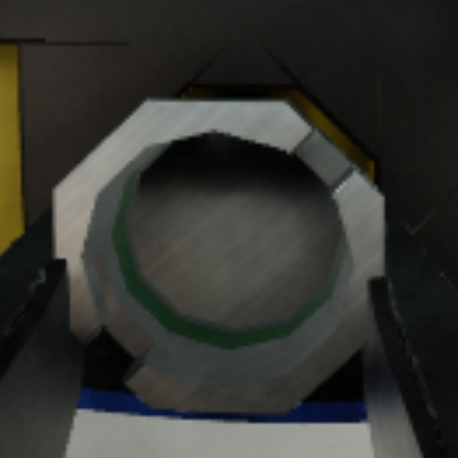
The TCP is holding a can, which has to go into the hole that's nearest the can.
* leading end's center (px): [235, 224]
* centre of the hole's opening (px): [242, 215]
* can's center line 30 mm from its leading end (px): [215, 264]
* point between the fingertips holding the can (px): [228, 229]
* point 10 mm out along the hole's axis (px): [237, 233]
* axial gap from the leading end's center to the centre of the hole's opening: 6.0 mm
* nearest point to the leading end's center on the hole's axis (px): [239, 225]
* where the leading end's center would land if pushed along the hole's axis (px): [239, 214]

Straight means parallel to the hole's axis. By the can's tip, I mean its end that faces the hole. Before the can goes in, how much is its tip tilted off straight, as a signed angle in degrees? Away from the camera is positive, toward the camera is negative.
+7°

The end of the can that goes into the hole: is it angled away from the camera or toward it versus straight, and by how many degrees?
Away from the camera, 7°
